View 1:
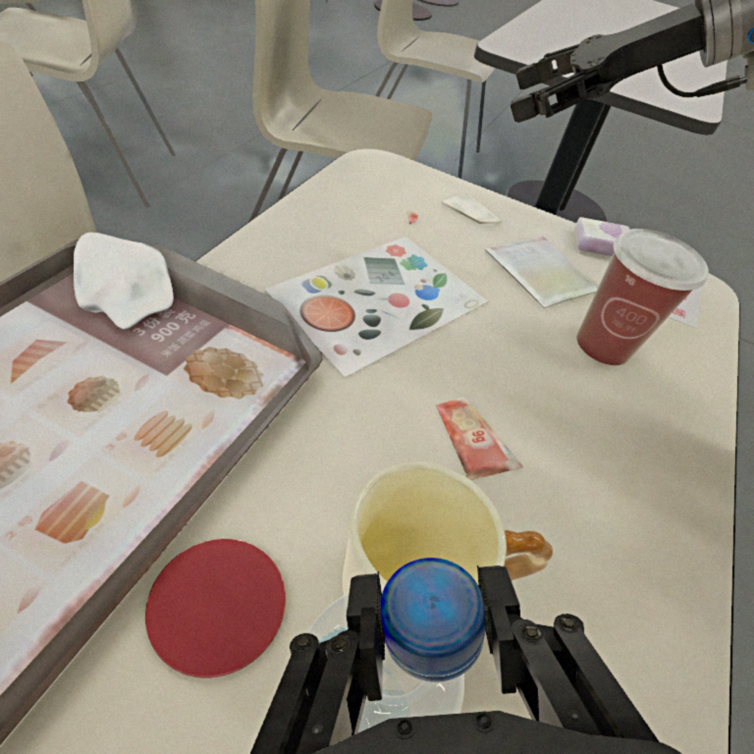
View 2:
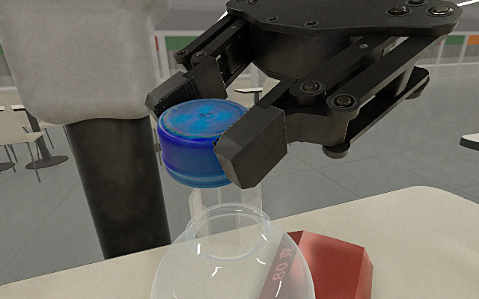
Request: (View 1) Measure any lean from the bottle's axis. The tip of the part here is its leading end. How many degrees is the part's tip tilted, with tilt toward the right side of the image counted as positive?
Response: 14°

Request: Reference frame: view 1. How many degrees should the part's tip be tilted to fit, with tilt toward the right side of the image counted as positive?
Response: -14°

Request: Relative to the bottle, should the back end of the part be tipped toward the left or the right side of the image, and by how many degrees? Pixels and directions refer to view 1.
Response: Toward the right side, 14 degrees

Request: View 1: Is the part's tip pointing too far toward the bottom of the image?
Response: Yes

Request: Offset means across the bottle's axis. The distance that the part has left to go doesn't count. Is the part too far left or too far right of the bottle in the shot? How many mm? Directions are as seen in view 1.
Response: Right, 8.0 mm

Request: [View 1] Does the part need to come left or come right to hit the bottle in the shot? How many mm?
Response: Left, 8.0 mm

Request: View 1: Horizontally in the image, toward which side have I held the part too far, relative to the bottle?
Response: The right.
